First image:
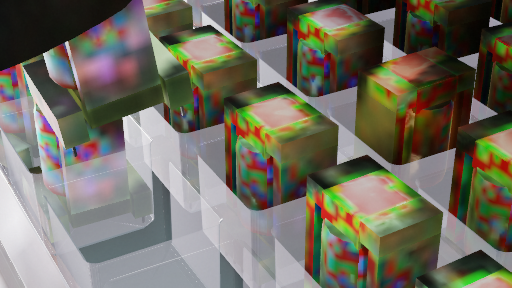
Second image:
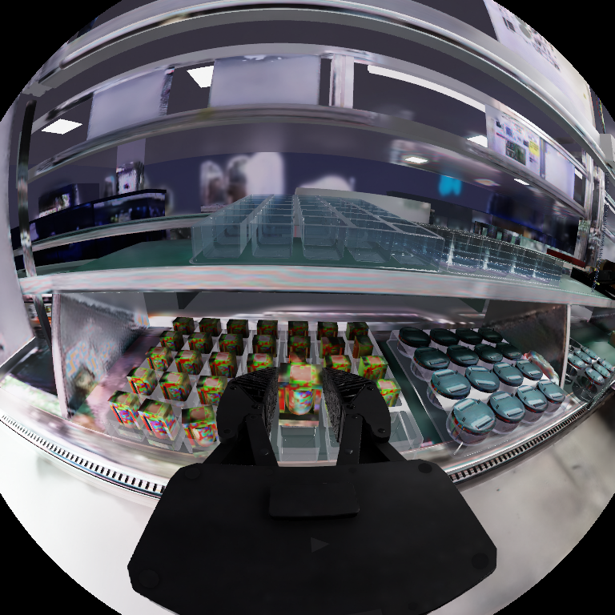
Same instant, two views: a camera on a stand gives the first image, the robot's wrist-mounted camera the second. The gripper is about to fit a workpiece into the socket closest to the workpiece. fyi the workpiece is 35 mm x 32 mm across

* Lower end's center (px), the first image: [114, 113]
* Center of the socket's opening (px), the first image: [131, 205]
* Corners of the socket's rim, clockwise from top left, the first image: [40, 189], [166, 153], [226, 221], [88, 266]
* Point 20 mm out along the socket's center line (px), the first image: [125, 145]
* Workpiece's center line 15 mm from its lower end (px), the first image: [102, 65]
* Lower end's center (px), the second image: [299, 412]
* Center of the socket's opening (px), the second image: [298, 431]
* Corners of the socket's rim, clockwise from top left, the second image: [278, 415], [318, 416], [321, 447], [276, 447]
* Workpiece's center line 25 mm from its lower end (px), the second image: [299, 395]
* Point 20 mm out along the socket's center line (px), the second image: [299, 418]
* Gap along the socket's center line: 30 mm
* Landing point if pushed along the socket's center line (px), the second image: [298, 432]
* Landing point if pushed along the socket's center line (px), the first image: [123, 206]
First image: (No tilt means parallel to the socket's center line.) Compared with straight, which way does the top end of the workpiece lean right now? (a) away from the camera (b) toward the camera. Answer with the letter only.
b
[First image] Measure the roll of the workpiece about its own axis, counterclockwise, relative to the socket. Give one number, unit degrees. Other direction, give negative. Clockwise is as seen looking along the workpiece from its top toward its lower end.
-2
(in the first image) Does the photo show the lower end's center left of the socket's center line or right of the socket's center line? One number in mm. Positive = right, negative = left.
-2
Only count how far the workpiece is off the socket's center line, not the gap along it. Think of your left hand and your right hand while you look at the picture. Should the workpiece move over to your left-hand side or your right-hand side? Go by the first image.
It should move over to the right-hand side.
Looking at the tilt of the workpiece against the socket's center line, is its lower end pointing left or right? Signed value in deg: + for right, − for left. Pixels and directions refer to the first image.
+8
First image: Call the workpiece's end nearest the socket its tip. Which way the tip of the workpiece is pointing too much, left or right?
It points too much to the right.
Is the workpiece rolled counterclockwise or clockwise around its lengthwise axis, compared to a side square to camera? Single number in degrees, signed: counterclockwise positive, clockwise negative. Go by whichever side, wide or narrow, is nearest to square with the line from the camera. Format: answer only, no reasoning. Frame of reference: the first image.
+12
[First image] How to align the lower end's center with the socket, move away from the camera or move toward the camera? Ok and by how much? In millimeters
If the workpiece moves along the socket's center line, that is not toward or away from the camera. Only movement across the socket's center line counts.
0 mm
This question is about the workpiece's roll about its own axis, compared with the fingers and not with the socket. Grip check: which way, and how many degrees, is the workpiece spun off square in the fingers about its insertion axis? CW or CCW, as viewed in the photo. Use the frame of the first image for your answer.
CW 2°
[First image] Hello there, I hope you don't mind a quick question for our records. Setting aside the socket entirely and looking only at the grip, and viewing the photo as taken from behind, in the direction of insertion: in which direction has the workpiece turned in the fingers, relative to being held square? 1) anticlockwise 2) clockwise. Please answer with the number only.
2
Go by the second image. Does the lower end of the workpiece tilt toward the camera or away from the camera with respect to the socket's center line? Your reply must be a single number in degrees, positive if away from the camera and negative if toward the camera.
+8
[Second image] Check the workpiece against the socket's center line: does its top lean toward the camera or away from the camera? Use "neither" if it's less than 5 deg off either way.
Toward
